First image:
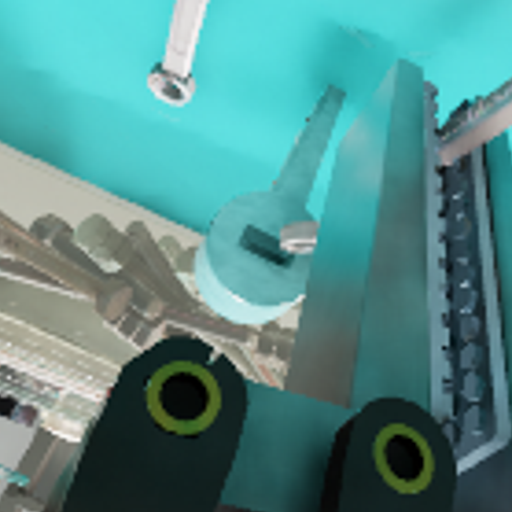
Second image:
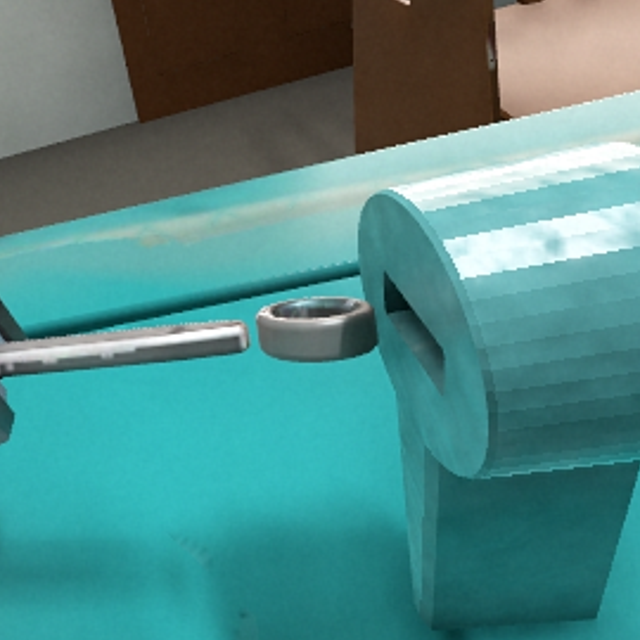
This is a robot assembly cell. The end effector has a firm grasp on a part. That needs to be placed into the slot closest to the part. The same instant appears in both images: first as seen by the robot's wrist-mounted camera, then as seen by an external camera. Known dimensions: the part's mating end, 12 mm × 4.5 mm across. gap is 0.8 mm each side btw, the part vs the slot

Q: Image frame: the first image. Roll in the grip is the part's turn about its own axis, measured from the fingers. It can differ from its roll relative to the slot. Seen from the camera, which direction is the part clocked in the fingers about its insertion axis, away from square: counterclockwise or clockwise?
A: counterclockwise
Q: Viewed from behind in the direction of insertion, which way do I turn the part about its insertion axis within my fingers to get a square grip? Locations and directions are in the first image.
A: Clockwise
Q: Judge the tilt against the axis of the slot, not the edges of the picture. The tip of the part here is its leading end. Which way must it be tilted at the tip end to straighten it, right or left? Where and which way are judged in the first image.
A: right
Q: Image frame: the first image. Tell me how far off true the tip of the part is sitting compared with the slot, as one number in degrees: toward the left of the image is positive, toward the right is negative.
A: 4.0°
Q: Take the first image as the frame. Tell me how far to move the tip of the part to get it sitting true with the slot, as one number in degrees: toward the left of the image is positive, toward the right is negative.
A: -4.0°
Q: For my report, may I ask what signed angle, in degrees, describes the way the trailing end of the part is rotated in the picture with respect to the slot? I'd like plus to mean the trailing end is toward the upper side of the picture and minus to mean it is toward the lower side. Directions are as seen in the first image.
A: -3.4°
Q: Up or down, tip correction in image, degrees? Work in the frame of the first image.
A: Down 3.4°
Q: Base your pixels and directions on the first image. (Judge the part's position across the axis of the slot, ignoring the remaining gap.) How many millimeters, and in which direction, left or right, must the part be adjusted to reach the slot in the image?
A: 6.9 mm, left
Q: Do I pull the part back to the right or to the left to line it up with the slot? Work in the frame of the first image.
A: left
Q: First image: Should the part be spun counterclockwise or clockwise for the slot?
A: Clockwise
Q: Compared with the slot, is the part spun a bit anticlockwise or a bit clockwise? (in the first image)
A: anticlockwise
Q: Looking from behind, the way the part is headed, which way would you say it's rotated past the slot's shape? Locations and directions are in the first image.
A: Counterclockwise.
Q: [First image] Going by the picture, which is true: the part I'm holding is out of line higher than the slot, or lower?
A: higher
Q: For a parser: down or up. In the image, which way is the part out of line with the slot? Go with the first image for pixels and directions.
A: up
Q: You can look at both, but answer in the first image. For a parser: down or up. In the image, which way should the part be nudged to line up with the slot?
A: down
